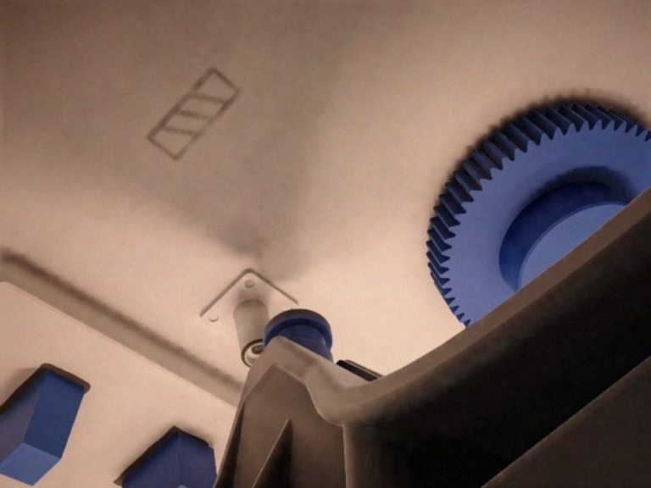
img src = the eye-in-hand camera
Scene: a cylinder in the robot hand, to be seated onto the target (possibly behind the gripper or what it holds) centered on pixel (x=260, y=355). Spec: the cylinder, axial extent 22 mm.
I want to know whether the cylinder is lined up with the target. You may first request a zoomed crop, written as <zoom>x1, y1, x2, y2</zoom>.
<zoom>210, 240, 370, 400</zoom>
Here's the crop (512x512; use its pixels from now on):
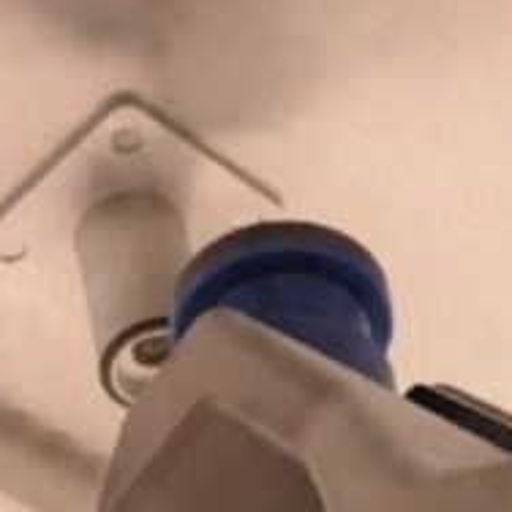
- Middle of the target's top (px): (161, 369)
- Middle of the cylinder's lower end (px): (279, 303)
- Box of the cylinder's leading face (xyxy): [169, 215, 388, 386]
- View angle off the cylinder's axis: 39.7 deg
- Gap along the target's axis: 2.8 mm
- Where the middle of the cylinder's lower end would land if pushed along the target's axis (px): (271, 277)

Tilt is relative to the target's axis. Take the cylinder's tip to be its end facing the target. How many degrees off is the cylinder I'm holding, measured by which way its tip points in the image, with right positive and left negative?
7.0°

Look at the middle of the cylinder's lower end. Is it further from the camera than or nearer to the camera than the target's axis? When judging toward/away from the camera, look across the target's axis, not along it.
Nearer

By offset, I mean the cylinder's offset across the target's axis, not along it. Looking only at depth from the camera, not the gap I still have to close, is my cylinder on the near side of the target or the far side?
It's on the near side.
